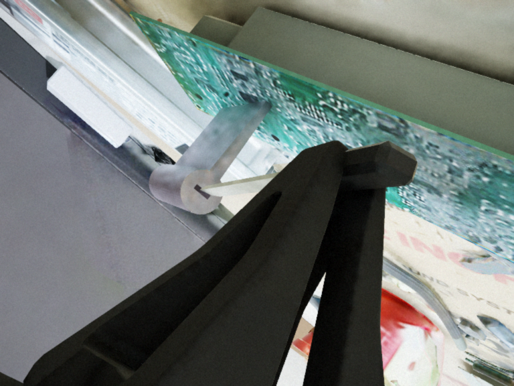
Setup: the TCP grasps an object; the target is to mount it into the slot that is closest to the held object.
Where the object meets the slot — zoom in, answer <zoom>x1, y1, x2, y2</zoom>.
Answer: <zoom>170, 150, 270, 250</zoom>
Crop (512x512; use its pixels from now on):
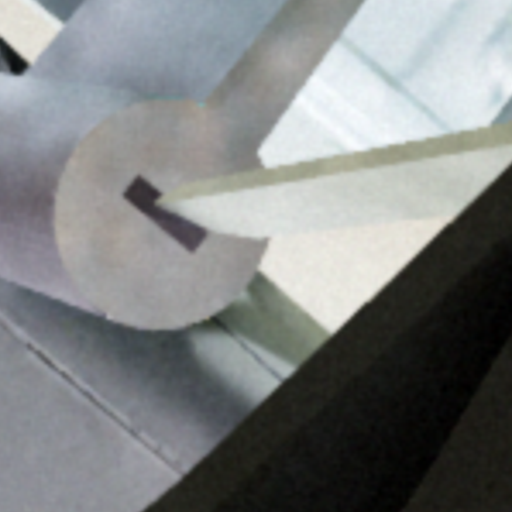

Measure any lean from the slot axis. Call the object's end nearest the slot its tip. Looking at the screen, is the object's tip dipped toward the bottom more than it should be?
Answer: Yes

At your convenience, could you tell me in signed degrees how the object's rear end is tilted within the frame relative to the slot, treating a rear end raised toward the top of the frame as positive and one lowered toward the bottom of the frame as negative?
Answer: +7.0°

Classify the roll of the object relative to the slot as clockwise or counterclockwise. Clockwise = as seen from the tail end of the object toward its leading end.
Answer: Counterclockwise

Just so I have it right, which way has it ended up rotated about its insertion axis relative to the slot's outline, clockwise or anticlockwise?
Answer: Anticlockwise

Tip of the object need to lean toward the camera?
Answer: Yes

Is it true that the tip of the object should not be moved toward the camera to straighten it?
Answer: No

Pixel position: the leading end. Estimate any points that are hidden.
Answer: (186, 216)

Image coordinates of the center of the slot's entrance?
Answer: (165, 214)

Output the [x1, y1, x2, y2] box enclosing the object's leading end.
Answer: [152, 198, 219, 234]

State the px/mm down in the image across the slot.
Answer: 13.3

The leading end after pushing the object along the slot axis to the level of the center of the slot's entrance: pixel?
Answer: (171, 212)

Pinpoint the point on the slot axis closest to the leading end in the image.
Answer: (180, 218)
